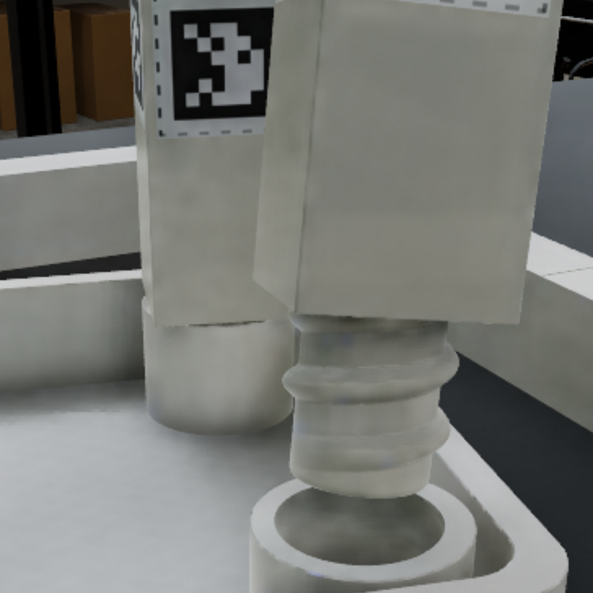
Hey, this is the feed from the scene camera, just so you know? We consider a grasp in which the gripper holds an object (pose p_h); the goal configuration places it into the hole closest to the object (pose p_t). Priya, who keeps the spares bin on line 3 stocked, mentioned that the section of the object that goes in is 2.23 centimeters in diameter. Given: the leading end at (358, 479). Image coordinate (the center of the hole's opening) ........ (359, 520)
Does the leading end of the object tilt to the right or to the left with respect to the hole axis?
Left

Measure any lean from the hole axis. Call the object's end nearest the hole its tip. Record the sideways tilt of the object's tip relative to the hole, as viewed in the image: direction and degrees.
Left, 4°

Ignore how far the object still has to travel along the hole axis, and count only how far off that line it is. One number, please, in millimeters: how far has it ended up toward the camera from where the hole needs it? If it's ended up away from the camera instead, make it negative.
-2.0 mm

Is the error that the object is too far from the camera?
Yes

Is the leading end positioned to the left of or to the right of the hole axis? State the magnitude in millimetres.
0.4 mm left

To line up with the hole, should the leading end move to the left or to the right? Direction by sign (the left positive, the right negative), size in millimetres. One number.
-0.4

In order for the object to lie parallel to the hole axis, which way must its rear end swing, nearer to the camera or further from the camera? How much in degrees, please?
11° nearer

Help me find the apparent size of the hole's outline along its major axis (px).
168

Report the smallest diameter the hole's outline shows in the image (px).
82

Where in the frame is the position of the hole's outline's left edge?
(275, 516)

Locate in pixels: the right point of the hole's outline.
(444, 524)

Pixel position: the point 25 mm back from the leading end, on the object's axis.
(376, 307)

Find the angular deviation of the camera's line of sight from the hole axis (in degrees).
61

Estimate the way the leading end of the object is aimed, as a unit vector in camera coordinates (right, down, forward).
[-0.08, 0.96, 0.27]

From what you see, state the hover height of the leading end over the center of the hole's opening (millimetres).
5.7

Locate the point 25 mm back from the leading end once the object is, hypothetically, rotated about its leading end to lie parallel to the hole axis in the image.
(364, 315)

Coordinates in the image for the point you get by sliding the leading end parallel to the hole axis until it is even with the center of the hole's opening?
(356, 513)

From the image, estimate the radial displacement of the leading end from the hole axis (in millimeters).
2.0
